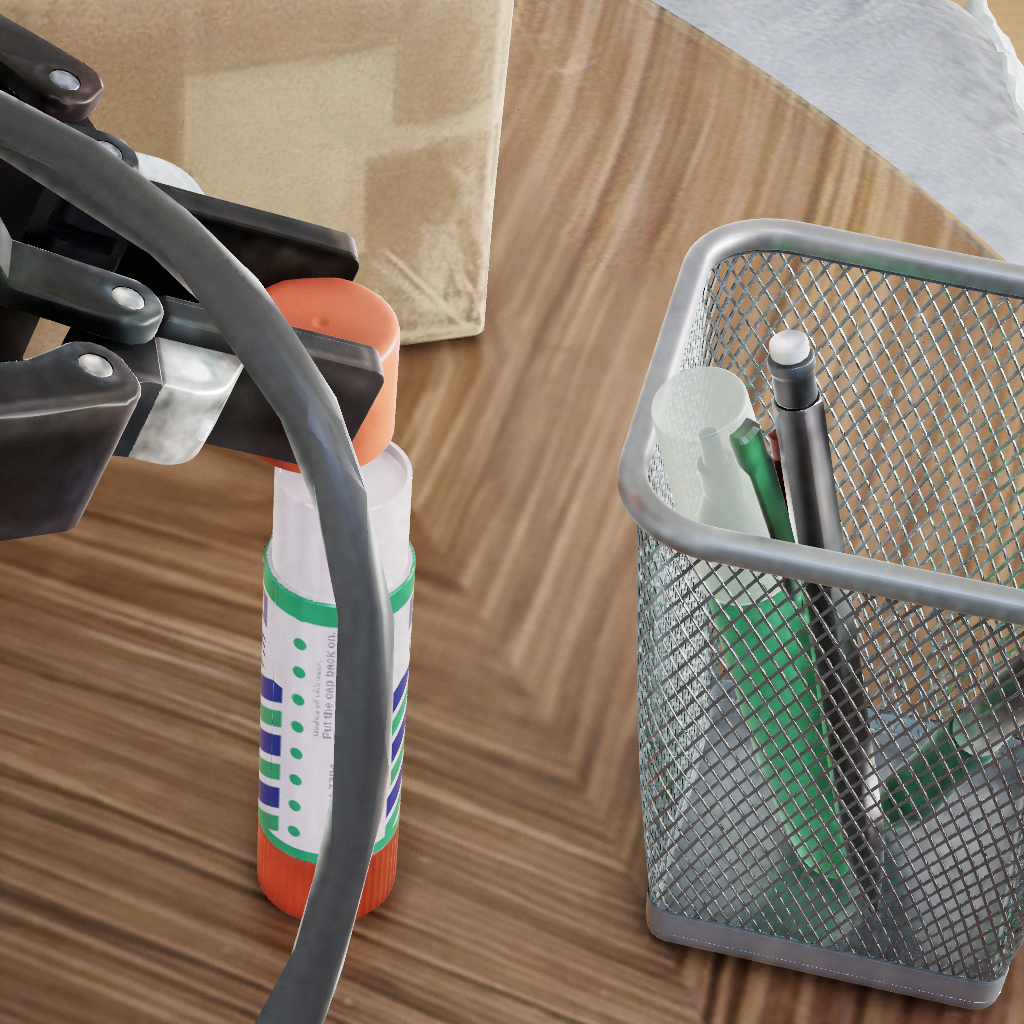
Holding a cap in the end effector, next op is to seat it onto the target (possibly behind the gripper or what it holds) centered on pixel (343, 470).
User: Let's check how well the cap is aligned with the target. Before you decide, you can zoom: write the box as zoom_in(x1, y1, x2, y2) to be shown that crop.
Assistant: zoom_in(180, 260, 540, 620)
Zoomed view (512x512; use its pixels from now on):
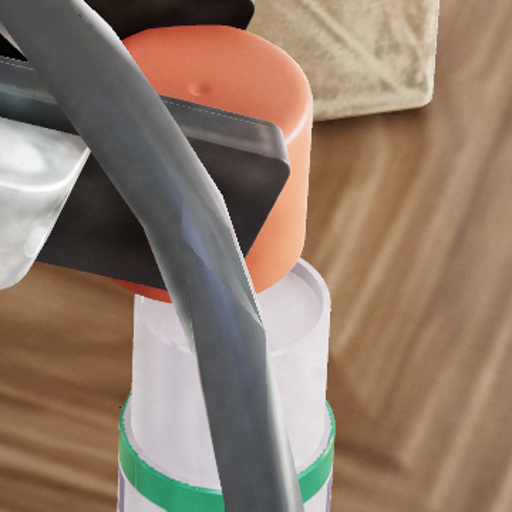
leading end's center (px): x=192, y=231
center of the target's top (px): x=232, y=298
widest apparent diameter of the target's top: 197 px
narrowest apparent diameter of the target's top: 122 px
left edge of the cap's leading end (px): x=78, y=225
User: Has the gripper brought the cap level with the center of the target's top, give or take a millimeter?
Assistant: no
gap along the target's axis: 12 mm
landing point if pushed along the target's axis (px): x=189, y=313
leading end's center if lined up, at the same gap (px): x=236, y=217
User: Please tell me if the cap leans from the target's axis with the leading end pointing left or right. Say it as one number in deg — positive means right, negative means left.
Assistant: -0.8
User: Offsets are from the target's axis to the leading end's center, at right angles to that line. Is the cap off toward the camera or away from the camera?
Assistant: toward the camera
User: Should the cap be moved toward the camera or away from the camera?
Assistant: away from the camera
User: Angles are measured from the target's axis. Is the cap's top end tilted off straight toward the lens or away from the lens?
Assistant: Toward the lens, 3.4 degrees.
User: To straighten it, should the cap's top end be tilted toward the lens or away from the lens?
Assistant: Away from the lens, 3.4 degrees.
